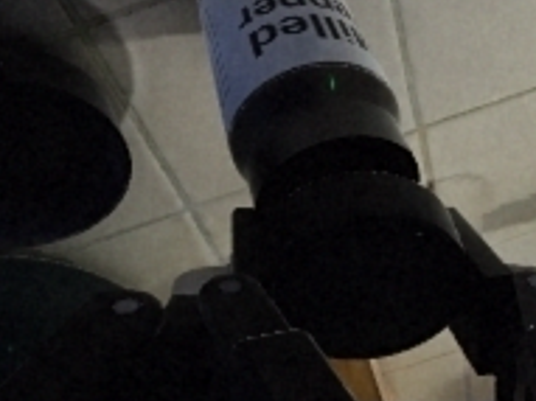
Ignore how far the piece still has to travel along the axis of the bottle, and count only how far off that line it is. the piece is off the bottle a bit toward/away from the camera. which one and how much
away, 5.1 mm

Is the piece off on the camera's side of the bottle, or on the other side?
the other side

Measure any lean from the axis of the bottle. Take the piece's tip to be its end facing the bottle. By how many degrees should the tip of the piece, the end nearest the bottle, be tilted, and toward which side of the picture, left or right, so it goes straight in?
6° to the left

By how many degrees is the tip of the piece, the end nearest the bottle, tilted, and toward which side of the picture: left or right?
6° to the right

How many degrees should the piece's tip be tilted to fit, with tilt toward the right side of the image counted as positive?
-6°

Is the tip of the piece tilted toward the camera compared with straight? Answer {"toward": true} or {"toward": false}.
{"toward": false}

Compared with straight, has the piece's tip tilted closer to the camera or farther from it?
Farther from the camera.

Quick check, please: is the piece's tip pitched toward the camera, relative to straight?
No
